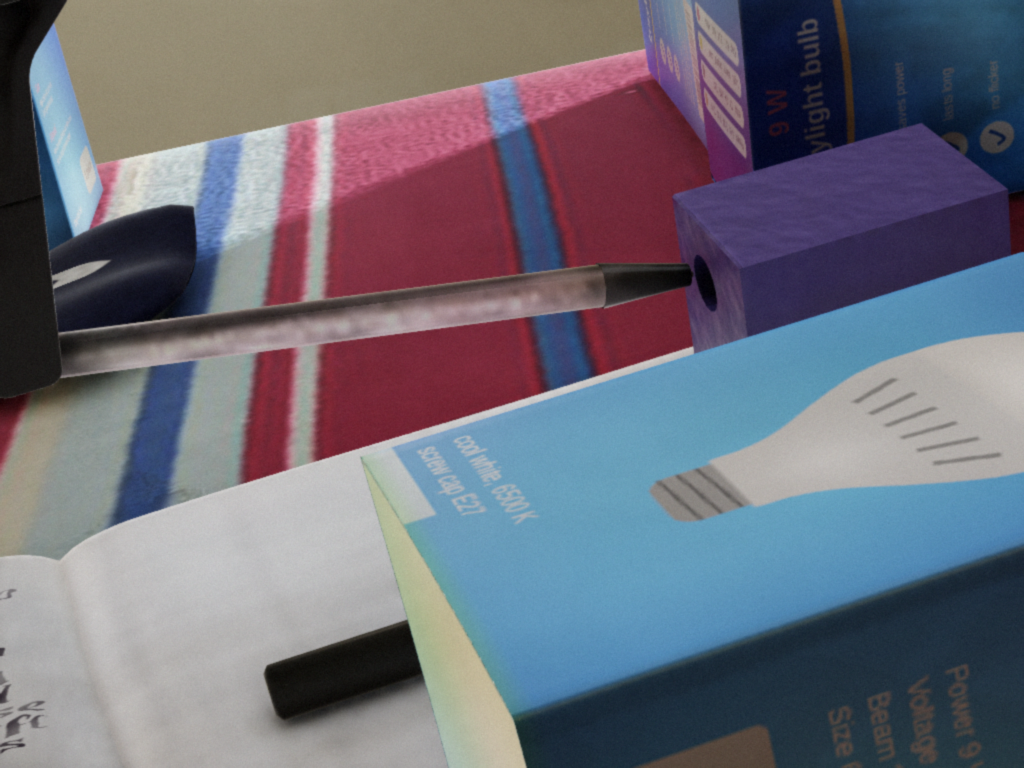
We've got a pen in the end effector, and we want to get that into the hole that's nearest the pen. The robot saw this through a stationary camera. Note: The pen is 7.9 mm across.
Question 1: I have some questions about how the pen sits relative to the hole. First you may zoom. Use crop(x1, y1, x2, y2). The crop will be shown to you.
crop(500, 140, 740, 380)
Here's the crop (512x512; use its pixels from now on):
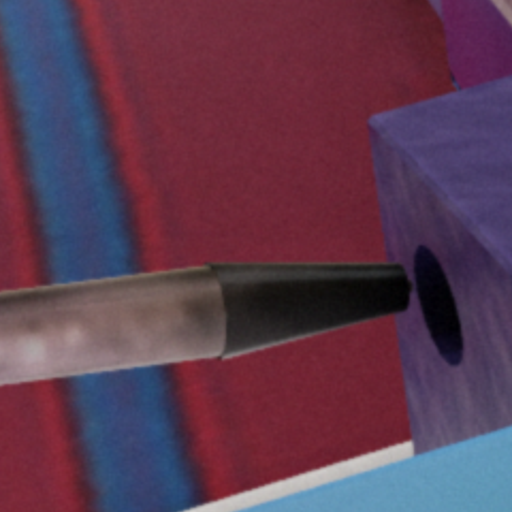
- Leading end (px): (413, 285)
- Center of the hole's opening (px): (438, 306)
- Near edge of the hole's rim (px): (455, 301)
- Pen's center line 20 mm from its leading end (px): (177, 315)
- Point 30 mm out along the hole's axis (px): (94, 408)
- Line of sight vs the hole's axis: 75 degrees
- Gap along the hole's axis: 2 mm
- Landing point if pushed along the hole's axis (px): (440, 277)
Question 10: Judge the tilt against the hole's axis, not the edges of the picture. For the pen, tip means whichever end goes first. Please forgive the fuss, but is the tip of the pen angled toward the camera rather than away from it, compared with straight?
No
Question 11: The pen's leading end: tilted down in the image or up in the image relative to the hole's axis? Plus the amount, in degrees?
9 degrees down
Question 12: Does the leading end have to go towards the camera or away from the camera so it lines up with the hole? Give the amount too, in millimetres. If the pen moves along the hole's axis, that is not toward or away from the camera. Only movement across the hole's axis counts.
3 mm away
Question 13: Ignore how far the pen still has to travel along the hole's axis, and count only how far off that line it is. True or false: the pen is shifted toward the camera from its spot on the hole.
True
